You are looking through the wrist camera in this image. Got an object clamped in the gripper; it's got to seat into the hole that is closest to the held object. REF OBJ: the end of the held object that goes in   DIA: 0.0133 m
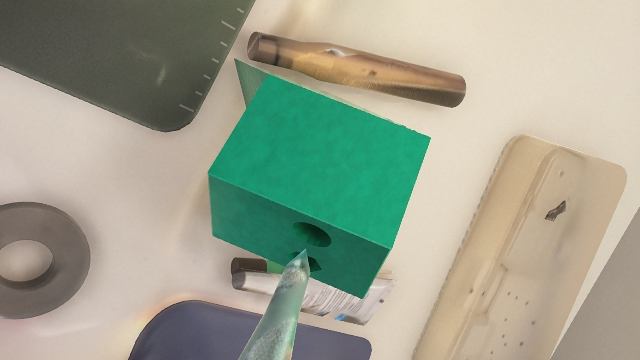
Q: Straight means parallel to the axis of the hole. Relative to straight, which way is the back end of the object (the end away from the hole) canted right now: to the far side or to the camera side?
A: Camera side
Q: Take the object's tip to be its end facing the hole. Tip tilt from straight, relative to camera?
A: 11° away from the camera.
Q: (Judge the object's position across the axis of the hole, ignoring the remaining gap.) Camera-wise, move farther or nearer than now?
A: Farther
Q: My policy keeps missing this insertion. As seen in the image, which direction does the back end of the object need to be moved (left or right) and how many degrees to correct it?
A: Left, 4 degrees
